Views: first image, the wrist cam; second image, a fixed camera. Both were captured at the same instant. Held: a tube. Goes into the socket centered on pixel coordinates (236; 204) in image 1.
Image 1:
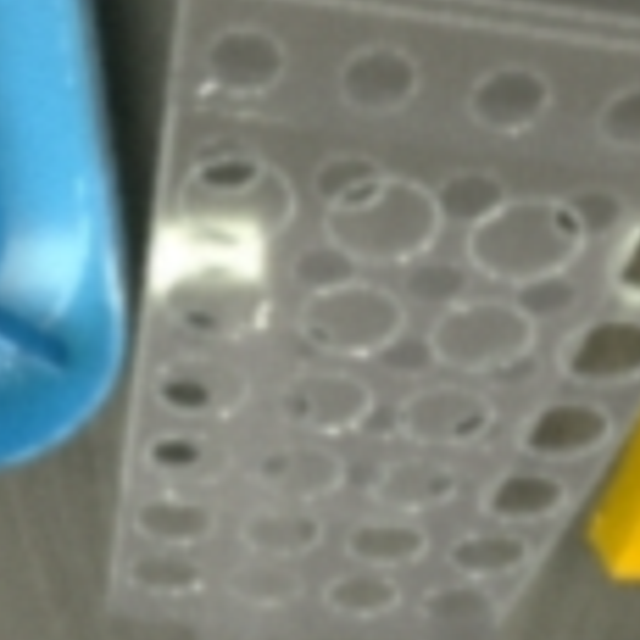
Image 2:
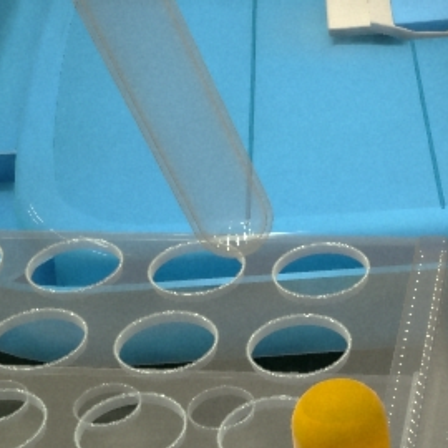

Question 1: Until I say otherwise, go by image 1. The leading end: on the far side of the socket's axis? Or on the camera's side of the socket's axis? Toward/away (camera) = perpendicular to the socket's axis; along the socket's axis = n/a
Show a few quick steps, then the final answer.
Image 1: leading end at x=255, y=294, socket at x=236, y=204
Image 2: leading end at x=248, y=249, socket at x=320, y=268
Let g be the gap along the axis, d the offset away from image 1's camera, and s the offset to the right in image 1
s ≈ 2.9 mm
In image 1 it looks 11.2 mm out along the axis: 0.69 g + 0.72 d - 0.01 s = 11.2
In image 2 it looks -10.1 mm across the axis (right is positive): -0.99 d - 0.11 s = -10.1
Solving: g = 6.0 mm, d = 9.9 mm
So: far side

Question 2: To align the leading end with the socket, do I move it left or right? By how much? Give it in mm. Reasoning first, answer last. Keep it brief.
Leading end at x=255, y=294, socket at x=236, y=204
Gap along the axis ≈ 5.9 mm
Pushed straight in, it lands at x=257, y=261
Its miss has a component of 22.9 px right
Scale that way ≈ 7.83 px/mm
Offset = 22.9 / 7.83 = 2.9 mm
So: left, 2.9 mm

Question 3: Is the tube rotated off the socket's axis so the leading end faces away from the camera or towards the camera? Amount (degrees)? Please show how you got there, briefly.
Leading end at x=255, y=294
30 mm back along its center line: x=251, y=518
If it were straight, that would be at x=247, y=488
The difference has a component of 37.2 px away from the camera
At about 4.63 px/mm, that's 37.2 / 4.63 = 8.0 mm
Its tail end leans asin(8.0 / 30) = 15° that way, so its leading end points towards the camera
So: towards, 15 degrees

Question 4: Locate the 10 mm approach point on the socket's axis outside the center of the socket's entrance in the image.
x=233, y=263

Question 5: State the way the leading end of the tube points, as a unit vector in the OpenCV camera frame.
[0.02, -0.95, 0.32]

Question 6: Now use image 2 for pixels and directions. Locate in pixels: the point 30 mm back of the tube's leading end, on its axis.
x=159, y=71

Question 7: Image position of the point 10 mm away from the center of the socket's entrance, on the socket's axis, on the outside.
x=314, y=211

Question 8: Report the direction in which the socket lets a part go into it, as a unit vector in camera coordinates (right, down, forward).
[0.04, 0.79, 0.61]

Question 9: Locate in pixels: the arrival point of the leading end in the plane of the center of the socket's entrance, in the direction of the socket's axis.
x=253, y=282
